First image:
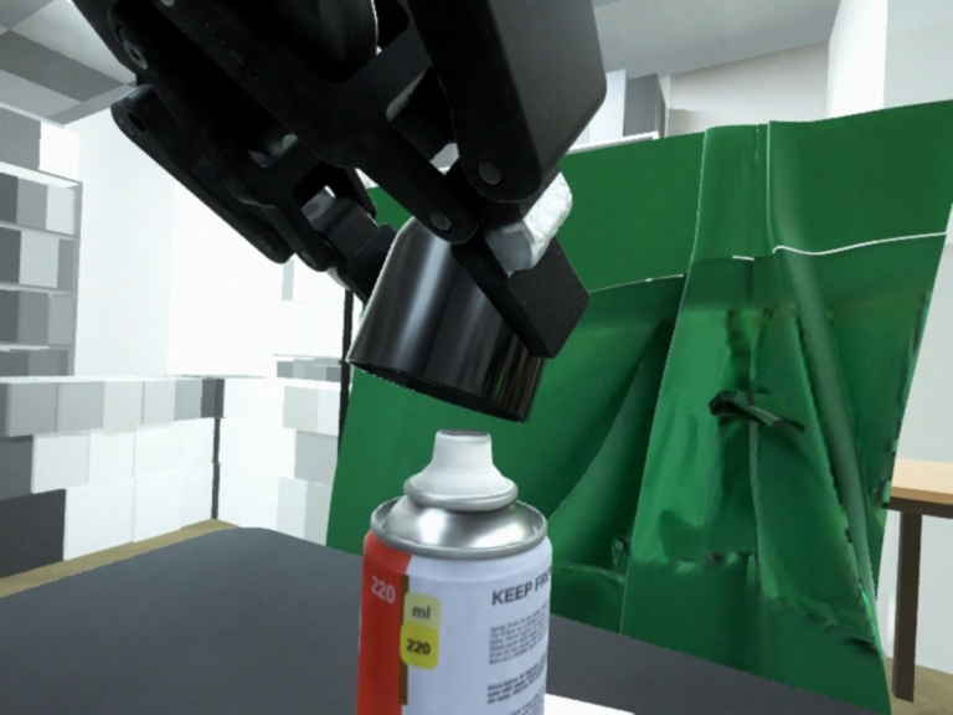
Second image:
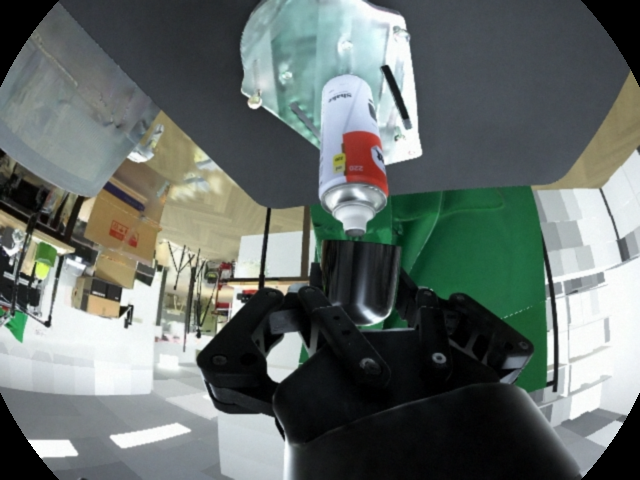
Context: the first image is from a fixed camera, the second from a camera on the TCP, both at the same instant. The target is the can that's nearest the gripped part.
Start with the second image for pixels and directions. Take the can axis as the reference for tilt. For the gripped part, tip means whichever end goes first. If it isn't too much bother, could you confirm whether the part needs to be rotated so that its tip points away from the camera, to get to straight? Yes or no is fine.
Yes

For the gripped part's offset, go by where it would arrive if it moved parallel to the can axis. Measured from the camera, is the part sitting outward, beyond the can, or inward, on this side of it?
Inward

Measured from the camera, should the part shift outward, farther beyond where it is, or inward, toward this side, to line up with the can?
Outward

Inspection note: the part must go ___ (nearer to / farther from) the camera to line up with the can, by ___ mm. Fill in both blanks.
Farther from, 6.8 mm

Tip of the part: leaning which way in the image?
Right

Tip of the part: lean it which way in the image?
Left

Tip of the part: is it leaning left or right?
Right.

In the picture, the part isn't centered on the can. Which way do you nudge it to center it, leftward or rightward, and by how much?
Leftward, 4.6 mm

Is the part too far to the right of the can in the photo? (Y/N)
Y

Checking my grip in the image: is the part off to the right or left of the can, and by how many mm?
Right, 4.6 mm
